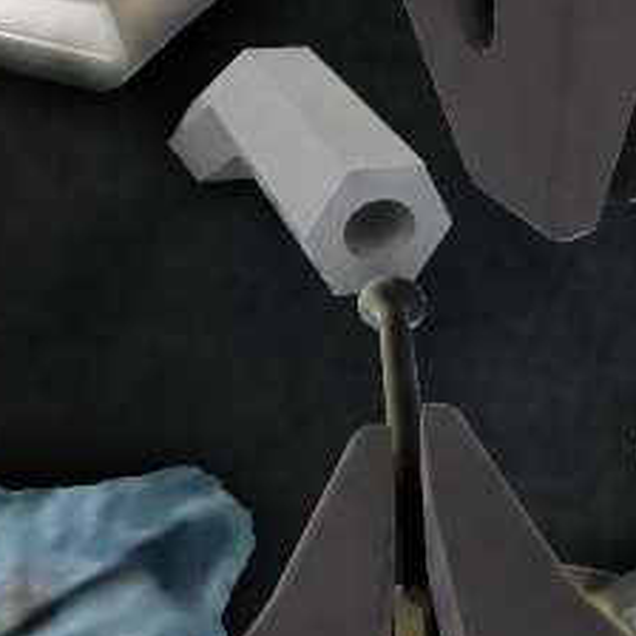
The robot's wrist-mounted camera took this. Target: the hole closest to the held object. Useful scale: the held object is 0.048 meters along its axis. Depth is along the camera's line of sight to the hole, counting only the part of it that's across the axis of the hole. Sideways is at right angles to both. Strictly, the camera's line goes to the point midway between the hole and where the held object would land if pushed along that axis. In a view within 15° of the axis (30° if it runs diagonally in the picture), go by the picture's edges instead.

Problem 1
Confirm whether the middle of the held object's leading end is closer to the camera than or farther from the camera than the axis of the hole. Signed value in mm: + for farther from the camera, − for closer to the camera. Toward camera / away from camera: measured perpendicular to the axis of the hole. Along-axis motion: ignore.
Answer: 7
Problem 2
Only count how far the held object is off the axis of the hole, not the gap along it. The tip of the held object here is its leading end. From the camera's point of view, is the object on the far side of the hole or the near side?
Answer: The far side
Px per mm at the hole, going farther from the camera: 6.9
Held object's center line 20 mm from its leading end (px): (396, 398)
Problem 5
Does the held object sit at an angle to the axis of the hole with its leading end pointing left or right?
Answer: Right
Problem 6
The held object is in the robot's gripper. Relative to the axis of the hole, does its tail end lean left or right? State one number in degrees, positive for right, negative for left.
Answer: -17
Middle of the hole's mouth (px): (380, 230)
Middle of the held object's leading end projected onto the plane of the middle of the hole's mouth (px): (383, 288)
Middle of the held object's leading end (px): (392, 300)
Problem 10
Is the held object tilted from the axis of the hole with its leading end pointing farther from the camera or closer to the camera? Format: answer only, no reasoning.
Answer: Farther
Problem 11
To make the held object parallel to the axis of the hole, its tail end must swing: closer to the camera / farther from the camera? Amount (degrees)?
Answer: 14° farther
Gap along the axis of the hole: 3 mm
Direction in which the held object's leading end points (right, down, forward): [0.00, -0.34, 0.94]
